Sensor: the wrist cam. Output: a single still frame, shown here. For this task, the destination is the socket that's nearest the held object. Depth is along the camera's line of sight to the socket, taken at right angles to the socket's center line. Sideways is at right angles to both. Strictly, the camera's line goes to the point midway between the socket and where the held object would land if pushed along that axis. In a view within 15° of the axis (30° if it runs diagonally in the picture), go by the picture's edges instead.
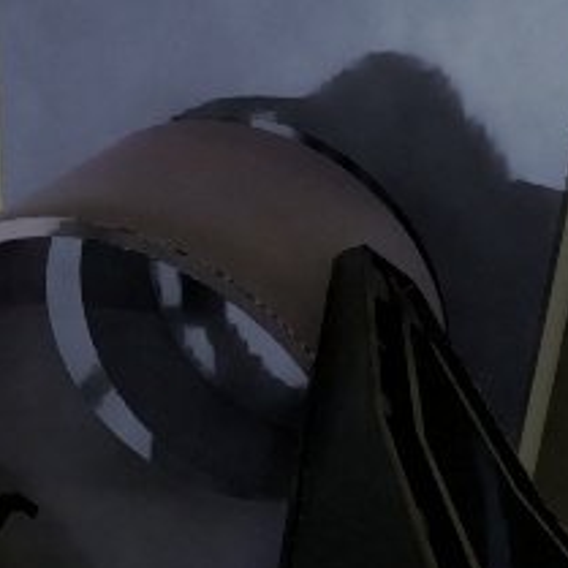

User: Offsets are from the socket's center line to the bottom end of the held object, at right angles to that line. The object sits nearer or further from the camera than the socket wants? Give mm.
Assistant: Nearer, 4.2 mm.
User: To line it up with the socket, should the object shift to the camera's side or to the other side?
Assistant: the other side
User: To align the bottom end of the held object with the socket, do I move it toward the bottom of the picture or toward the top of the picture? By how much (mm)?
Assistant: Down, 0.6 mm
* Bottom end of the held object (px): (222, 331)
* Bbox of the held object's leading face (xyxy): [37, 119, 446, 512]
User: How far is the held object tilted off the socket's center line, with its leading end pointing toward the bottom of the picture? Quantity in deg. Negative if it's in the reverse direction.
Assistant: -7.5
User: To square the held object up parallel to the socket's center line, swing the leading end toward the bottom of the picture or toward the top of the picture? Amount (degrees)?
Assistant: Down, 7.5°
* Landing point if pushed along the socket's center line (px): (255, 305)
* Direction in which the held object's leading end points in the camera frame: [0.41, -0.39, 0.83]
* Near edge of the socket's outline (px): (392, 198)
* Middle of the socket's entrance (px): (243, 318)
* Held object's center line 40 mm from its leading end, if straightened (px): (101, 429)
